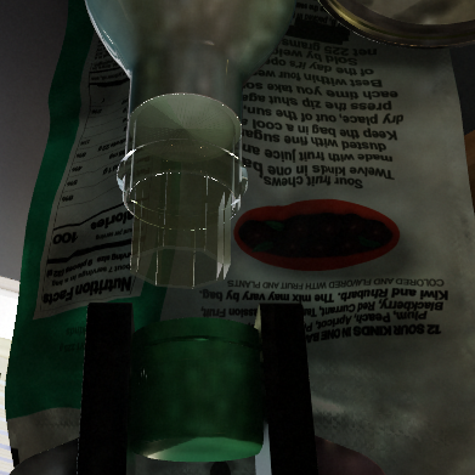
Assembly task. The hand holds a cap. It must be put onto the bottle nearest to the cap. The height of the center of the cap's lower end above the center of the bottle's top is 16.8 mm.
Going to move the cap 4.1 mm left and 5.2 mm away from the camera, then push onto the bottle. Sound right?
Yes. It's already straight, so go ahead.

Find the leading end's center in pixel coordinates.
[198, 341]

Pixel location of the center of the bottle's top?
[179, 268]

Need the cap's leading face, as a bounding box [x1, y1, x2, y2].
[130, 316, 266, 362]

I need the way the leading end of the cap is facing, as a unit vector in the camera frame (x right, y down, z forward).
[0.00, -0.94, 0.35]

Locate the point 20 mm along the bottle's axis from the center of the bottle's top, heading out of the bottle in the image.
[175, 366]

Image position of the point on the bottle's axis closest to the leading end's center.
[175, 350]

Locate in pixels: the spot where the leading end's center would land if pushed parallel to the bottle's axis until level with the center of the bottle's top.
[200, 257]
